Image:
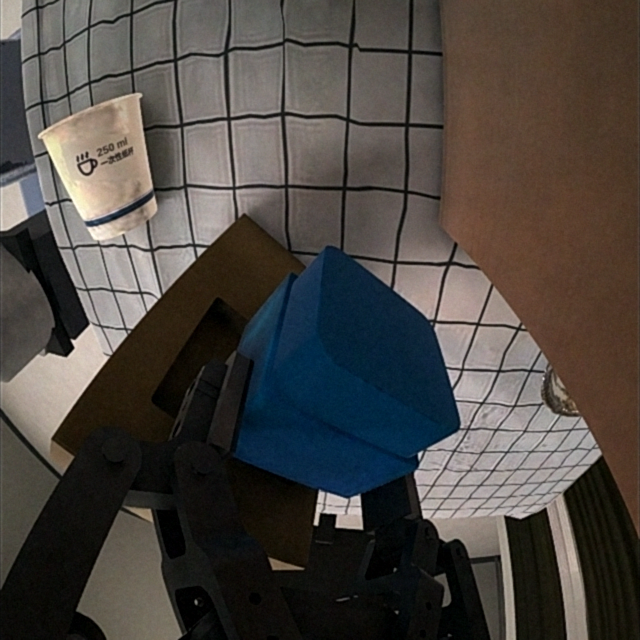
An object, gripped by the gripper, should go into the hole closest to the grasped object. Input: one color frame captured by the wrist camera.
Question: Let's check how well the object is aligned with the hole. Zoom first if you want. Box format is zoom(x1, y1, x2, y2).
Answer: zoom(120, 200, 500, 580)
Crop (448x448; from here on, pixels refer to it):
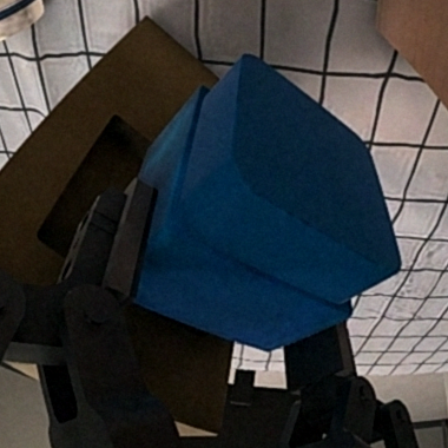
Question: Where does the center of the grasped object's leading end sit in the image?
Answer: (205, 247)
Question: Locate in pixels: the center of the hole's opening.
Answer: (154, 219)
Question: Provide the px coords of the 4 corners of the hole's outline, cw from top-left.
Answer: (115, 112), (234, 205), (207, 340), (34, 237)
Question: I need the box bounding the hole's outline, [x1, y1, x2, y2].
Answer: [34, 112, 234, 340]
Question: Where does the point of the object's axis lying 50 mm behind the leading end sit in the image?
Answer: (305, 168)
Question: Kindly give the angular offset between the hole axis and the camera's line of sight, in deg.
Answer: 43°
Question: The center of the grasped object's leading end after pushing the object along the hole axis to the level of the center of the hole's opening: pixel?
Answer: (187, 257)
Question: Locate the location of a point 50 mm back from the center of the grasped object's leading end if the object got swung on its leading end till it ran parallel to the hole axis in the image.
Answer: (315, 179)
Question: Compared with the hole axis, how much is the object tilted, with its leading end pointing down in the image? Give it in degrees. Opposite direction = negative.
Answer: 5
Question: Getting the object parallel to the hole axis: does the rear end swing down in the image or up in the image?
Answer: down
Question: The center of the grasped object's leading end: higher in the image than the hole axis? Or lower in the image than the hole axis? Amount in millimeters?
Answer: lower, 19 mm
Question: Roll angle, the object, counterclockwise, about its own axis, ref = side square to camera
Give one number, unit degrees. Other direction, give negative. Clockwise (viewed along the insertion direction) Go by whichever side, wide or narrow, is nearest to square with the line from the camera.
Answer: 35
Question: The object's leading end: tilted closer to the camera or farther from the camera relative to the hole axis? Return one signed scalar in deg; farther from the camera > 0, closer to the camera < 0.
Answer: 2
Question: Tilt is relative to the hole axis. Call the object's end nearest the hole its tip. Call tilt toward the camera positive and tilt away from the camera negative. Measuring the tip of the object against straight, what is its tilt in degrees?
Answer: -2°
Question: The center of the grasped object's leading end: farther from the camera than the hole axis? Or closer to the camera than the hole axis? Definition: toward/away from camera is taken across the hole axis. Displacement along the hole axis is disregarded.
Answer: farther
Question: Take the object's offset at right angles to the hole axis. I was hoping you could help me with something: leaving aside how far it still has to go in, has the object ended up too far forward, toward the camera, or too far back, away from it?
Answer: back
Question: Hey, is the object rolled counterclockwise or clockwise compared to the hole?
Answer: counterclockwise
